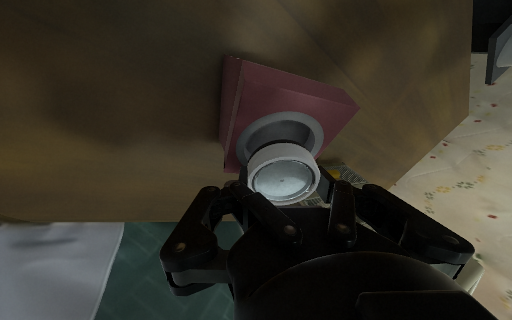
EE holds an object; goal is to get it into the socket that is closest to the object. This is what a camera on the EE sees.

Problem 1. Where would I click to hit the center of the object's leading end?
(279, 165)
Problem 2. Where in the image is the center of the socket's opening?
(279, 149)
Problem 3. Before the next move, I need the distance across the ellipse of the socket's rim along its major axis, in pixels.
72
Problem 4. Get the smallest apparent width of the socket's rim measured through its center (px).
48
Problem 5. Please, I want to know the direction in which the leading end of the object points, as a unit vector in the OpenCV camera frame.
[-0.03, -0.64, 0.77]
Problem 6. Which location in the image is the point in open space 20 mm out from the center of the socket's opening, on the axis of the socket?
(283, 164)
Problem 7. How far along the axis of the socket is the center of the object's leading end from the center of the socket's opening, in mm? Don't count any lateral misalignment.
6.9 mm
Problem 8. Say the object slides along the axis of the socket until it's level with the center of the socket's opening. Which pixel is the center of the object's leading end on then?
(278, 161)
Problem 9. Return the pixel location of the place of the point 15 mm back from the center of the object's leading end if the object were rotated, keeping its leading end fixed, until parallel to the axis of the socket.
(281, 177)
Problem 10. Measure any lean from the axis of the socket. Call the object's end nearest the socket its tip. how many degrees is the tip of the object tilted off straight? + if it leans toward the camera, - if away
-11°
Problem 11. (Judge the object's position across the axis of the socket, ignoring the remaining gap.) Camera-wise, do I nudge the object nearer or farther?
nearer
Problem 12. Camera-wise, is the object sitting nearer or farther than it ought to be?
farther
